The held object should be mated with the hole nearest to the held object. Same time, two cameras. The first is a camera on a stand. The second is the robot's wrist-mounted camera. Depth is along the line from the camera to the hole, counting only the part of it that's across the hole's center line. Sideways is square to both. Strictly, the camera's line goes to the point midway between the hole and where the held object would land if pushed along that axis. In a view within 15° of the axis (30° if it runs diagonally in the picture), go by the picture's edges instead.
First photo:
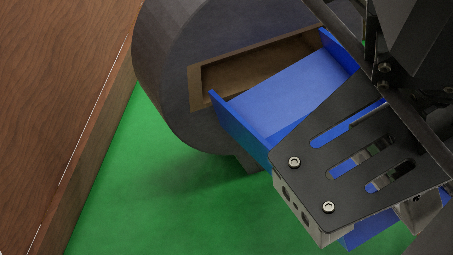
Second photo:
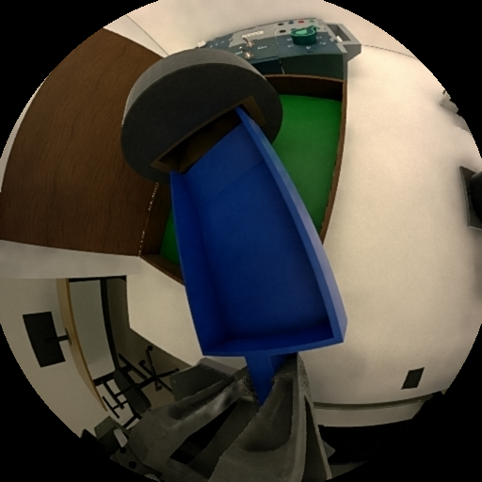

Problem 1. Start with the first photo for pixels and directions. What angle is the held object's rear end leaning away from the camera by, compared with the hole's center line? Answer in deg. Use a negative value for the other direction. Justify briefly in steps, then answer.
If it were straight, the held object would be seen about 46° from end-on
It's seen about 39° from end-on
Its rear end leans 46 - 39 = 7° nearer to the camera, so its leading end points further from the camera
Final answer: -7
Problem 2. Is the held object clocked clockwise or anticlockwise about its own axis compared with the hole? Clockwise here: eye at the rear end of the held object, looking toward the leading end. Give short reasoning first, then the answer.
Across its leading end, its midline runs from x=214, y=108 to x=327, y=44
Matched to the hole, that would run from x=211, y=97 to x=329, y=54
So it's rolled about 11° anticlockwise
Final answer: anticlockwise
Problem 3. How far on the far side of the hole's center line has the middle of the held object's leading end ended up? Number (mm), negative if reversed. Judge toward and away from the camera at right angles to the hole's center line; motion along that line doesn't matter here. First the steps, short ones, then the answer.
The first photo: leading end at x=271, y=76, hole at x=264, y=64
The second photo: leading end at x=211, y=148, hole at x=206, y=140
Let g be the gap along the axis, d the offset away from the first photo's camera, and s the offset to the right in the first photo
s ≈ -1.4 mm
In the first photo it looks 7.7 mm out along the axis: 0.71 g + 0.7 d = 7.7
In the second photo it looks 1.9 mm across the axis (right is positive): 0.77 d + 0.63 s = 1.9
Solving: g = 7.3 mm, d = 3.6 mm
Final answer: +3.6
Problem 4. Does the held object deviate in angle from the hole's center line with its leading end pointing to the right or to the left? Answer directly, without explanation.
left
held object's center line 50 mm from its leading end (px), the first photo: x=315, y=113
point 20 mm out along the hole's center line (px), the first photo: x=280, y=83
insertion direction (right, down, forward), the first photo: [-0.43, -0.58, 0.69]
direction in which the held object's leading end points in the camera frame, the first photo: [-0.45, -0.44, 0.77]
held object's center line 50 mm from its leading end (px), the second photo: x=225, y=196
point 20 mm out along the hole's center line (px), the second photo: x=211, y=158
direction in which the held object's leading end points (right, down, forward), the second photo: [-0.27, -0.90, 0.33]
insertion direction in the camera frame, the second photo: [-0.31, -0.93, 0.17]
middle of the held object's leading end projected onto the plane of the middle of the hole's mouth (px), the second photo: x=209, y=142
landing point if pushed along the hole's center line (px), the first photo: x=265, y=69
